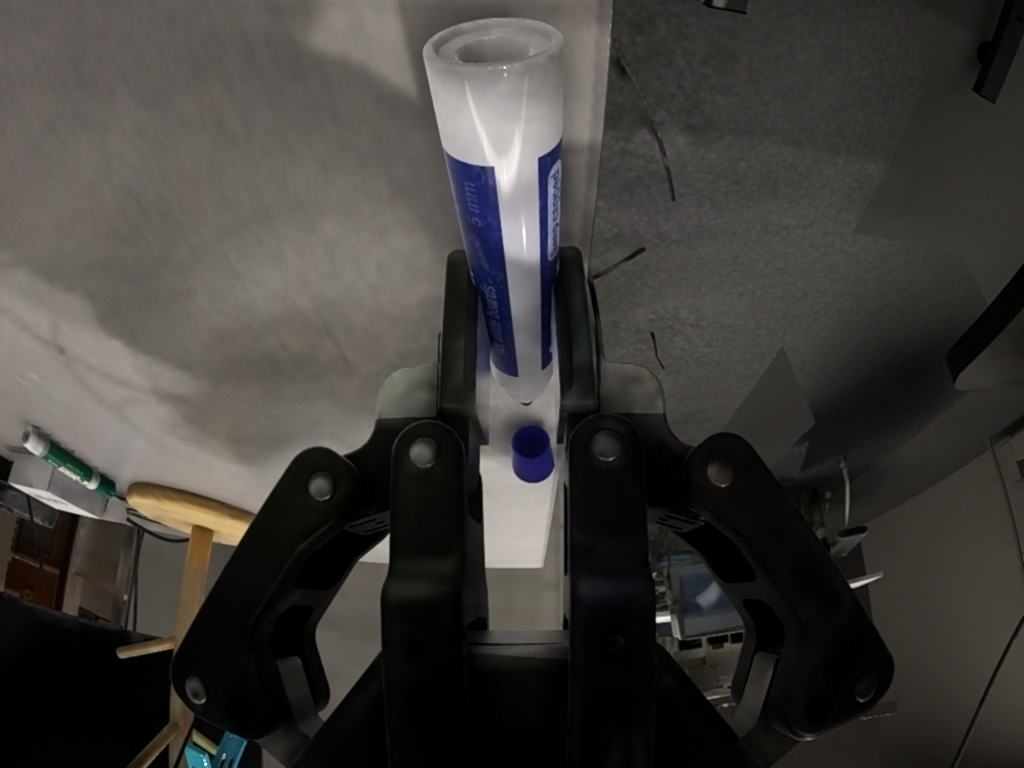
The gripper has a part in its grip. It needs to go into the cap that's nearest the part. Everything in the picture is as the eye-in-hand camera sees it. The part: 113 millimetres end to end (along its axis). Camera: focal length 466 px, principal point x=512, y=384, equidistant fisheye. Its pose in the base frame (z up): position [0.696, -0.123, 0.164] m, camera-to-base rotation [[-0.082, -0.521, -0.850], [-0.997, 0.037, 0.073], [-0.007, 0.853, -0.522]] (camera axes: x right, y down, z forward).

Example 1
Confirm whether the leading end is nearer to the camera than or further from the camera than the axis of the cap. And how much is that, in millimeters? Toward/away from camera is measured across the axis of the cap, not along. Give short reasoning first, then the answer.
Leading end at x=527, y=402, cap at x=530, y=442
Gap along the axis ≈ 38.2 mm
Pushed straight in, it lands at x=532, y=449
Its miss has a component of 7.3 px nearer to the camera
Scale that way ≈ 2.31 px/mm
Offset = 7.3 / 2.31 = 3.2 mm
Final answer: 3.2 mm nearer

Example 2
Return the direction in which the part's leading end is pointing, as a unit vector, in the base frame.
[-0.99, 0.02, -0.10]

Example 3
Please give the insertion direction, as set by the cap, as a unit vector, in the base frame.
[-1.00, 0.00, 0.00]

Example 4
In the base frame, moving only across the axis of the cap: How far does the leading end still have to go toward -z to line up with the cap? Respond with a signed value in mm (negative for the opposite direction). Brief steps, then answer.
Move to the right ≈ -0.2 mm, along [0.00, -1.00, -0.09]
Move further from the camera ≈ 3.2 mm, along [0.00, 0.09, -1.00]
z: -0.2 × -0.09 + 3.2 × -1.0 = -3.2 mm
Final answer: +3.2

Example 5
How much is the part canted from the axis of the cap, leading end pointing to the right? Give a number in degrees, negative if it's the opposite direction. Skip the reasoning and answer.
-1

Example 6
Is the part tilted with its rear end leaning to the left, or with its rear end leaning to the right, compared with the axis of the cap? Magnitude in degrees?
1° right

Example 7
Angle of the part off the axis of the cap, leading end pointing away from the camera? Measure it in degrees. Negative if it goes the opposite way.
+6

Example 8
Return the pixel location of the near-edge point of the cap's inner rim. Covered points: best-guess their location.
x=532, y=457

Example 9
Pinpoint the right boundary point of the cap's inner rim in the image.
x=547, y=440

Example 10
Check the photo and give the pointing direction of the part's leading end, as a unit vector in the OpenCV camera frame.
[0.06, 0.43, 0.90]

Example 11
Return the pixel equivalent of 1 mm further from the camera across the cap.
2.3

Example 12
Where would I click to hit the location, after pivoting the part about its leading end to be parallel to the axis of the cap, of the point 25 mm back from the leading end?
x=522, y=357

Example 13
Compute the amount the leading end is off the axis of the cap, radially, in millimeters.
3.2
